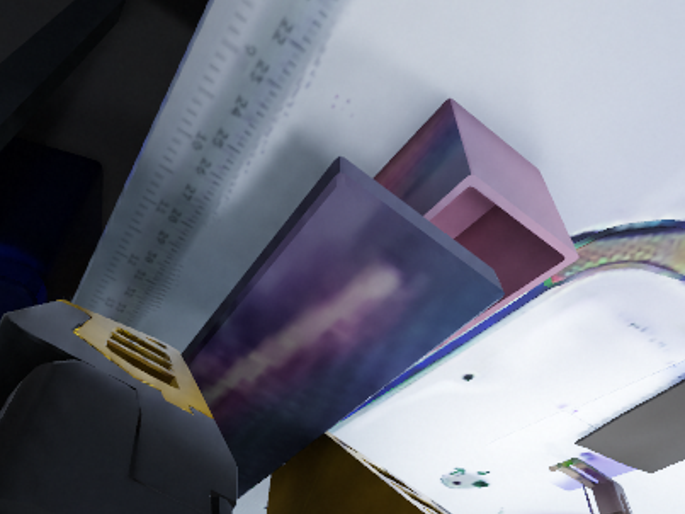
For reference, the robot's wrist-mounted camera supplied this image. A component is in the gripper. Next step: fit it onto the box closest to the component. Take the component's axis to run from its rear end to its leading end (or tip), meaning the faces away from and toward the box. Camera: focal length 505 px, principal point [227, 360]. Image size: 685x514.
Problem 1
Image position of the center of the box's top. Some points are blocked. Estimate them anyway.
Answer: [367, 338]
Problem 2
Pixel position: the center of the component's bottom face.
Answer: [262, 375]
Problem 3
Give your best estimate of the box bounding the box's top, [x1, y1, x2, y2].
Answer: [226, 170, 583, 432]
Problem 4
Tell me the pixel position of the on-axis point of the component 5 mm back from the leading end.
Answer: [259, 390]
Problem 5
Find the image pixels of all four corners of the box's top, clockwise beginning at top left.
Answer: [226, 392], [471, 170], [583, 257], [309, 432]
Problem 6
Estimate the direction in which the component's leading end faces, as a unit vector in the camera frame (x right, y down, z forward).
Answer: [0.15, -0.66, 0.74]
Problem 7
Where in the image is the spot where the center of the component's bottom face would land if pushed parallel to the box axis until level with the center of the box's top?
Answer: [272, 306]
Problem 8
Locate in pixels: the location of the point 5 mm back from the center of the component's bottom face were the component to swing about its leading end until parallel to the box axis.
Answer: [259, 392]
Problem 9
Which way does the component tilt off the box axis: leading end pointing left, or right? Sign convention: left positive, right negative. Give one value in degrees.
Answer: 1.0
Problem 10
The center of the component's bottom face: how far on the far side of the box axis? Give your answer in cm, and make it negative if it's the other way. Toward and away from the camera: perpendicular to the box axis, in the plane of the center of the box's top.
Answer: -1.05
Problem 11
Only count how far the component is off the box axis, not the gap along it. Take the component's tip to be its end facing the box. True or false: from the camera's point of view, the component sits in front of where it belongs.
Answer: True
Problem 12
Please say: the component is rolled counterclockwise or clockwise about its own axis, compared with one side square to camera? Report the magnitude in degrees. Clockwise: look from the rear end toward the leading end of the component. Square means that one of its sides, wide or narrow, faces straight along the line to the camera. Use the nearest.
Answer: clockwise, 28.3°
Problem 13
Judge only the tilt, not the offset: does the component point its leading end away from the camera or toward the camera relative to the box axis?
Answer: away
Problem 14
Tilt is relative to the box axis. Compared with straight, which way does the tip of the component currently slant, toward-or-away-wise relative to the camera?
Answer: Away from the camera
